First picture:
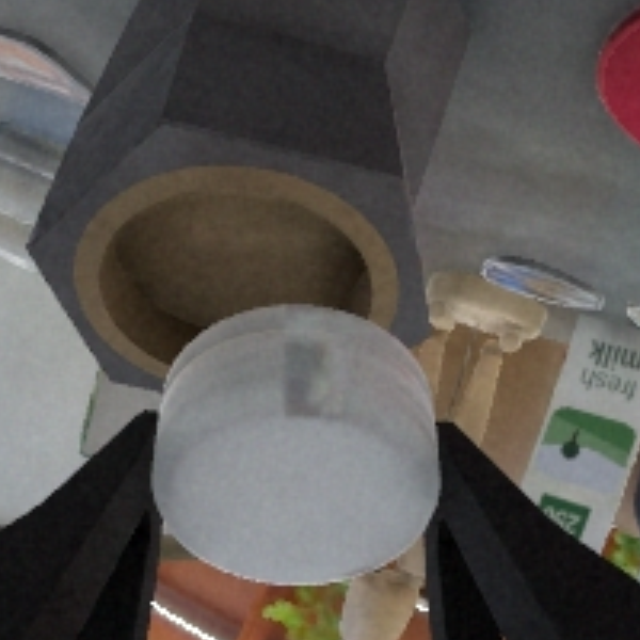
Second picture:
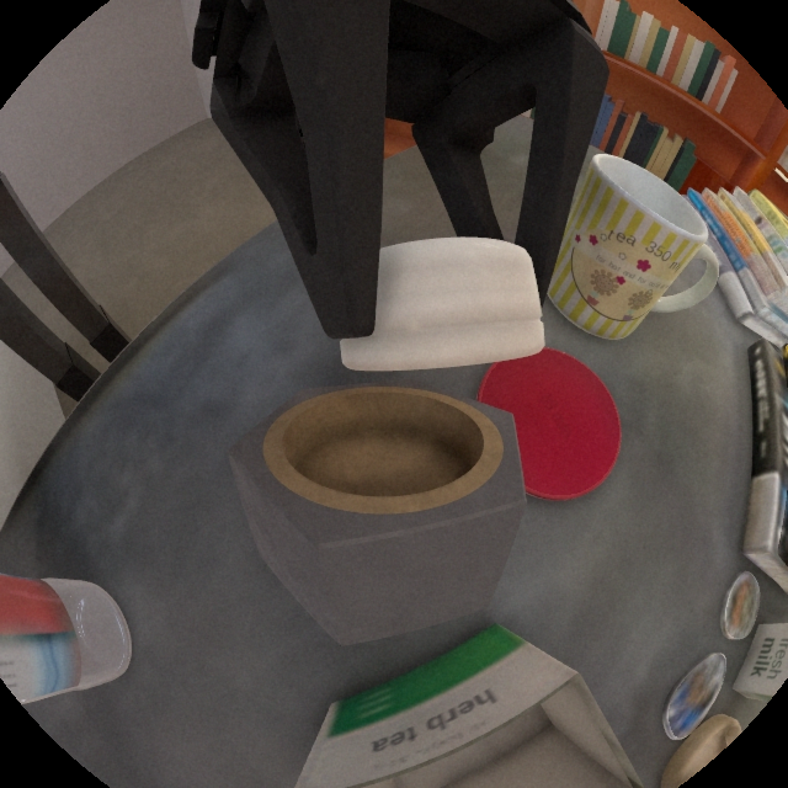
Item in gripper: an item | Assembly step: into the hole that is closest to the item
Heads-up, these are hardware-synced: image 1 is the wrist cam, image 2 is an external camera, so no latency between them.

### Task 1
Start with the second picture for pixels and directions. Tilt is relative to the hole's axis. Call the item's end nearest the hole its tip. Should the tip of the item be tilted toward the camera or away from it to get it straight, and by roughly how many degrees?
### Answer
Away from the camera, 11°
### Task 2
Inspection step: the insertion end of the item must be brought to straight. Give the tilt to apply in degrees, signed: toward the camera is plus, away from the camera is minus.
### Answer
-11°
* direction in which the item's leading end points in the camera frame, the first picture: [0.00, -0.45, 0.89]
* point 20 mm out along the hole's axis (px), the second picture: (383, 345)
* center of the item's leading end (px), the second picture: (443, 356)
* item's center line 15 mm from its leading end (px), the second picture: (436, 284)
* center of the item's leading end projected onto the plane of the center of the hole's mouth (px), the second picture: (438, 431)
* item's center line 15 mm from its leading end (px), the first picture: (295, 481)
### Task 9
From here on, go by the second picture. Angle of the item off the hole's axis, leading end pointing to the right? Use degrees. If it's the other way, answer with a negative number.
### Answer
+8
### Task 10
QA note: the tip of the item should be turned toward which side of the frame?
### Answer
Left
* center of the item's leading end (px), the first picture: (296, 412)
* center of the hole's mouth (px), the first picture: (234, 298)
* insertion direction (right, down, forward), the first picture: [0.01, -0.65, 0.76]
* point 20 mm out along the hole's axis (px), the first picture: (225, 395)
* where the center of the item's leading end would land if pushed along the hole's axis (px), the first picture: (298, 326)
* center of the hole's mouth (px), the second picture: (383, 431)
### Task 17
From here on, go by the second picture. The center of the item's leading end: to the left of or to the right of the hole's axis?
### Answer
right
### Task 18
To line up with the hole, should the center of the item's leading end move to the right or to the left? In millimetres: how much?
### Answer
12.6 mm left
